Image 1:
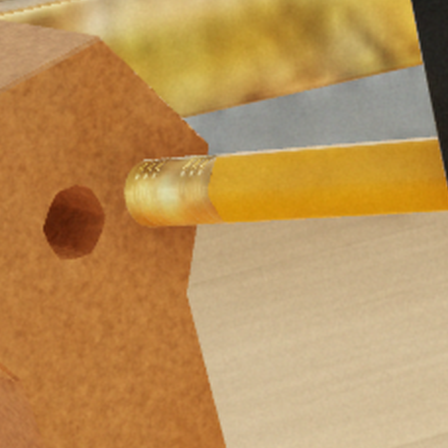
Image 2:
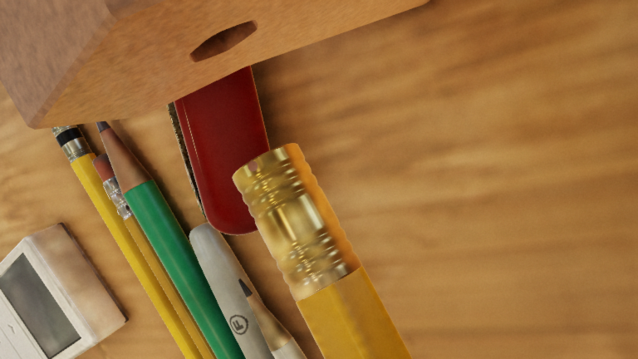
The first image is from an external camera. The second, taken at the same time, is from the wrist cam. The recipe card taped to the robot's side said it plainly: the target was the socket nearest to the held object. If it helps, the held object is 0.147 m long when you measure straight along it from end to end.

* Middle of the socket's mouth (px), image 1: (74, 222)
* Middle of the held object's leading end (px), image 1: (149, 192)
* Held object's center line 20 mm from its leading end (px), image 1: (278, 183)
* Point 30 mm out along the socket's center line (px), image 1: (247, 264)
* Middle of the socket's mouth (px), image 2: (223, 41)
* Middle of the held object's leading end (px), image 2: (264, 160)
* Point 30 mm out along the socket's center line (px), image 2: (358, 286)
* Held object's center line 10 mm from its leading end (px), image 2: (312, 251)
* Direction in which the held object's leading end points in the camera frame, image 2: [-0.47, -0.87, 0.12]
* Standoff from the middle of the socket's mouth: 13.1 mm
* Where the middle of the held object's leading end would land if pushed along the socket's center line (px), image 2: (198, 41)
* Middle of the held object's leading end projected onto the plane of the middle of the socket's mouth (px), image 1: (76, 175)

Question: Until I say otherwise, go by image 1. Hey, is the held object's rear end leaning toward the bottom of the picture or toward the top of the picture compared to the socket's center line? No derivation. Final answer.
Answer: Up

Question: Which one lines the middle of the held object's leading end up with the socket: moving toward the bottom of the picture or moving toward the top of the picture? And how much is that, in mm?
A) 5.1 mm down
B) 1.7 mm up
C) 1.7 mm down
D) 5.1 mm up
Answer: A

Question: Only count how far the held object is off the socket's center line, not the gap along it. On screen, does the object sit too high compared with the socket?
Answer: Yes

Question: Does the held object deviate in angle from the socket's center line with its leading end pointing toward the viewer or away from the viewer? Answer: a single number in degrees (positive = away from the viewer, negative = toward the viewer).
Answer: -1

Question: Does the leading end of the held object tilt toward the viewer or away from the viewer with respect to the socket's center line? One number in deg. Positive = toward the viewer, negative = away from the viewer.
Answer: 1

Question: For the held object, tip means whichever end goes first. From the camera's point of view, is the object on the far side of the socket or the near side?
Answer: The near side

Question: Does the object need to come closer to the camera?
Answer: No.
